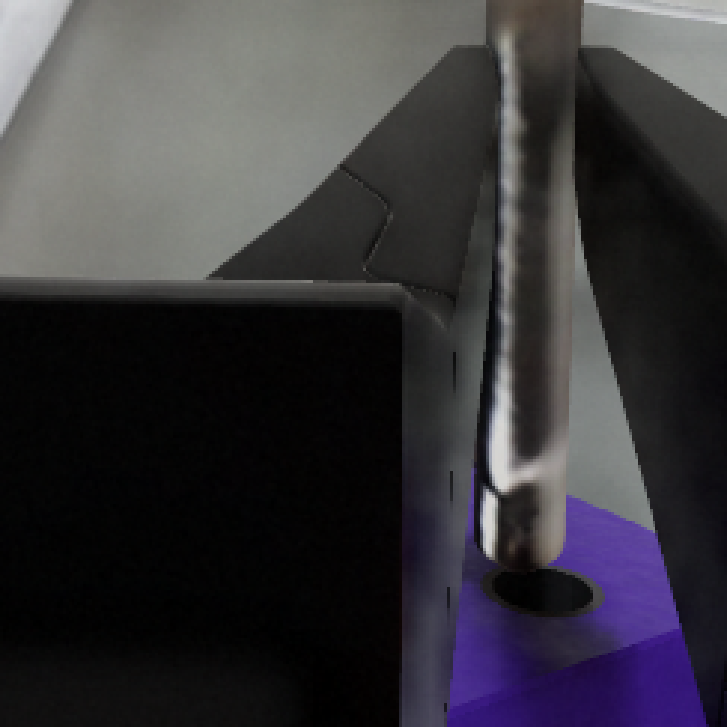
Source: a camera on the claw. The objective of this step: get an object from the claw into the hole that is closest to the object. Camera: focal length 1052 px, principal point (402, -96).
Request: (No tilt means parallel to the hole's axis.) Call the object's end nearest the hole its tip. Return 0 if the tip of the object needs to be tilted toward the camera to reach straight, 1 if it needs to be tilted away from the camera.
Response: 0
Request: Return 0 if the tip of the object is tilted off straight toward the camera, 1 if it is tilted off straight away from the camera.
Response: 1
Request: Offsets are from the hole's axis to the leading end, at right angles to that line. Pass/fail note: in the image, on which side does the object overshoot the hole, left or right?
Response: Left
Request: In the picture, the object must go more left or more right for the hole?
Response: More right
